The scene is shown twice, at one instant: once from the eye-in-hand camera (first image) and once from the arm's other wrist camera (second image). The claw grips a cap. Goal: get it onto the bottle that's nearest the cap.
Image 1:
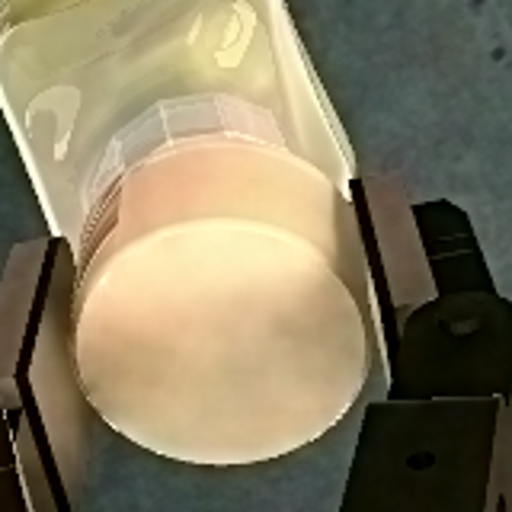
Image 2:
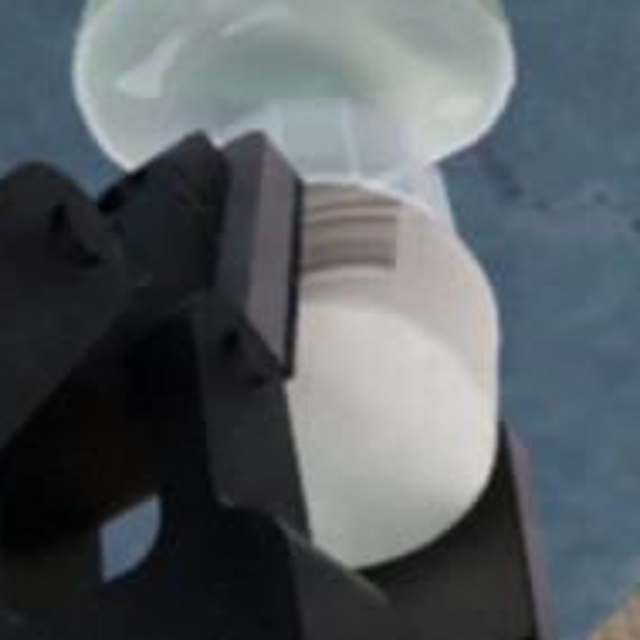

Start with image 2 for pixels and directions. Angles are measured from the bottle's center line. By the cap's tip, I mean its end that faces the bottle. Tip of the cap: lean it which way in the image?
Left
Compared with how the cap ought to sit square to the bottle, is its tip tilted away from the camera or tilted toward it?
Away from the camera
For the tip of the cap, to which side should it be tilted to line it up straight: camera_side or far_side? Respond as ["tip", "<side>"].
["tip", "camera_side"]
